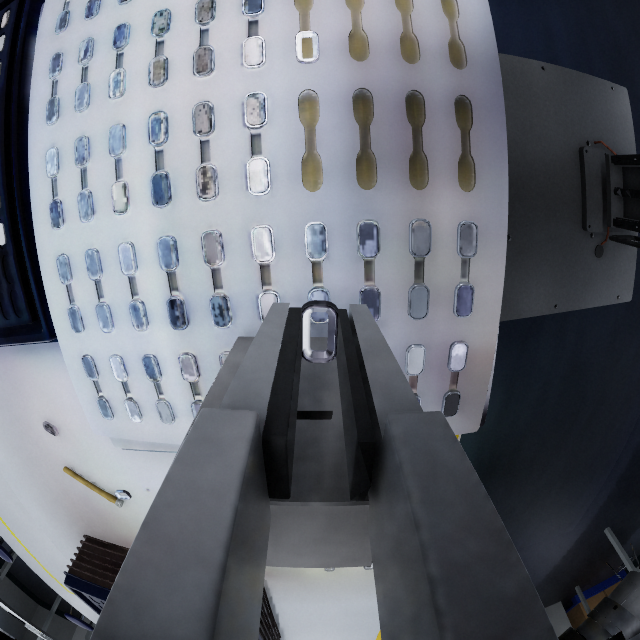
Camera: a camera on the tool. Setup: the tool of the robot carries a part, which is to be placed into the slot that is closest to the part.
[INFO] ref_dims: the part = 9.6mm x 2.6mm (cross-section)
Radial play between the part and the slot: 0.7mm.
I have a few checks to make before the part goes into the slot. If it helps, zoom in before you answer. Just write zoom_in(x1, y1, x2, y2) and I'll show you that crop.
zoom_in(190, 270, 390, 470)
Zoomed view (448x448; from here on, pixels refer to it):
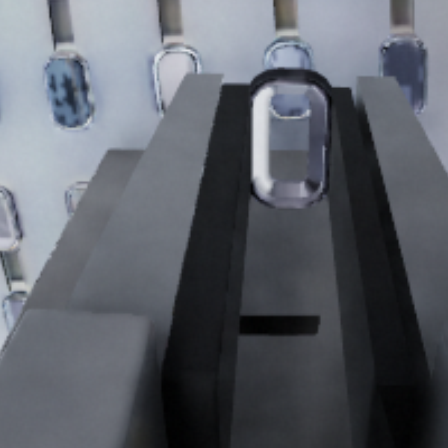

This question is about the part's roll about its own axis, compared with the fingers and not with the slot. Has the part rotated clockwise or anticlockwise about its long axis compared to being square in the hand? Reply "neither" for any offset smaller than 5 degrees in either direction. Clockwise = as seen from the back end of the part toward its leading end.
neither

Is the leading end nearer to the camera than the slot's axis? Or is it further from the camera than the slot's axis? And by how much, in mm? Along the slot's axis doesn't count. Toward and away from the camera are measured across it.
0.0 mm

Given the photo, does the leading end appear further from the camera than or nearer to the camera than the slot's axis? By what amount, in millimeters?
0.0 mm

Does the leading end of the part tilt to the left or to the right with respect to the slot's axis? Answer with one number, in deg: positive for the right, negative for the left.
-1
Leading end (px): (287, 206)
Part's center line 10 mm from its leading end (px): (289, 123)
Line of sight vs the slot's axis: 53 degrees
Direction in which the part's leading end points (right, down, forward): [-0.02, 0.92, 0.38]
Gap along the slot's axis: 16.4 mm
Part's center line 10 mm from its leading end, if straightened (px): (287, 122)
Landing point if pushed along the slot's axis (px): (287, 325)
